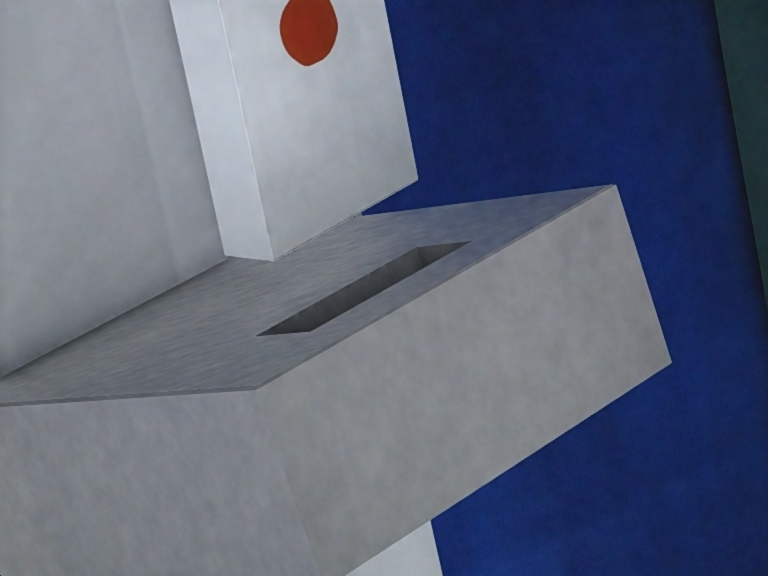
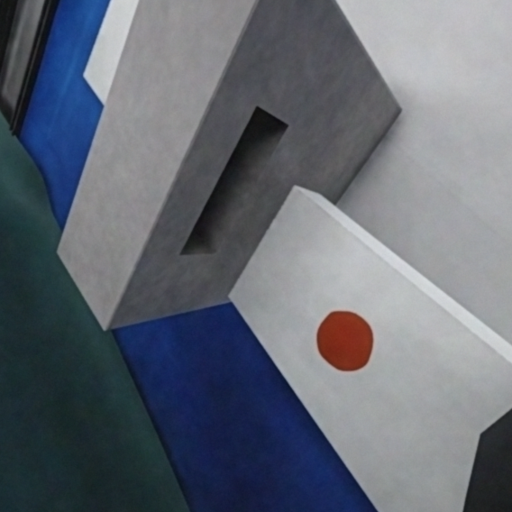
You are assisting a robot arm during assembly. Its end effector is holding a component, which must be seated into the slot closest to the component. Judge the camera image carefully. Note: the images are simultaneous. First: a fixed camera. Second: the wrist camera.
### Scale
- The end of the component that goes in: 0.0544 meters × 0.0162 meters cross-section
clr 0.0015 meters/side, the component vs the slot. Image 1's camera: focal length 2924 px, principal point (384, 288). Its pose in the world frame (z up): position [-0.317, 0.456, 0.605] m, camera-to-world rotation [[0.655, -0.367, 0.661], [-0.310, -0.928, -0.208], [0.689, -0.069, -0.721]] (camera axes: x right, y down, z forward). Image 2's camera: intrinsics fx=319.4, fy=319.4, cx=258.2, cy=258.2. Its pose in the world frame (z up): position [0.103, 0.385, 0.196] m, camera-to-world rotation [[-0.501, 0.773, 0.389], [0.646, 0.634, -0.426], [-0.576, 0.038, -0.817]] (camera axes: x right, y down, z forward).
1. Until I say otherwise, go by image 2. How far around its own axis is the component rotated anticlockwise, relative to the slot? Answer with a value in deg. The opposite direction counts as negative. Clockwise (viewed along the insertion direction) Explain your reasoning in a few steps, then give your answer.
Across its leading end, its midline runs from (241, 295) to (307, 189)
Matched to the slot, that would run from (240, 295) to (308, 189)
So it's rolled about 2° anticlockwise
Final answer: +2
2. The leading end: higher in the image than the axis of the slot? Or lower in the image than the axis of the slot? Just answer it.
Lower
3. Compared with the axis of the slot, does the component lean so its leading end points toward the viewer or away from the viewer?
Away
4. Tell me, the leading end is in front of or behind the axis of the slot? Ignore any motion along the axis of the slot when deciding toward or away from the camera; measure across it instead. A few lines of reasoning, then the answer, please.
Image 2: leading end at (271, 247), slot at (232, 192)
Image 1: leading end at (323, 217), slot at (365, 287)
Let g be the gap along the axis, d the offset away from image 2's camera, and s the offset downward in image 2
s ≈ 5.3 mm
In image 2 it looks 26.5 mm out along the axis: 0.8 g + 0.6 d - 0.02 s = 26.5
In image 1 it looks 19.4 mm out along the axis: 0.98 g + 0.19 d + 0.08 s = 19.4
Solving: g = 14.5 mm, d = 25.0 mm
Final answer: Behind
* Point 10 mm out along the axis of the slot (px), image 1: (352, 248)
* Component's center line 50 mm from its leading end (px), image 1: (283, 20)
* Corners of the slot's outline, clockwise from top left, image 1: (254, 336), (416, 247), (472, 240), (310, 331)
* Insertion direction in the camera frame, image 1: [0.31, 0.93, 0.21]
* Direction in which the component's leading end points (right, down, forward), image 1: [0.18, 0.92, 0.34]
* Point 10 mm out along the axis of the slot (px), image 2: (250, 207)
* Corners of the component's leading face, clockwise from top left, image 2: (294, 184), (319, 193), (254, 295), (227, 296)
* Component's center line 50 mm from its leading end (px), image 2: (358, 340)
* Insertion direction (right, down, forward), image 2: [-0.65, -0.63, 0.43]
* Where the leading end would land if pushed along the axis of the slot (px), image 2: (249, 226)
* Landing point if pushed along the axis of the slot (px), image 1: (342, 272)
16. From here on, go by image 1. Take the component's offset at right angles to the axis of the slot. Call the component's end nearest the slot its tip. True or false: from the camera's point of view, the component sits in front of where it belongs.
False
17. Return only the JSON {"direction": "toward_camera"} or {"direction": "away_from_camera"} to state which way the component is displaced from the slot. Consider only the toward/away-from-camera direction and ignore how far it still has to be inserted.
{"direction": "away_from_camera"}
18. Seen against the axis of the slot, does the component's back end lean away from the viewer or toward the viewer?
Toward
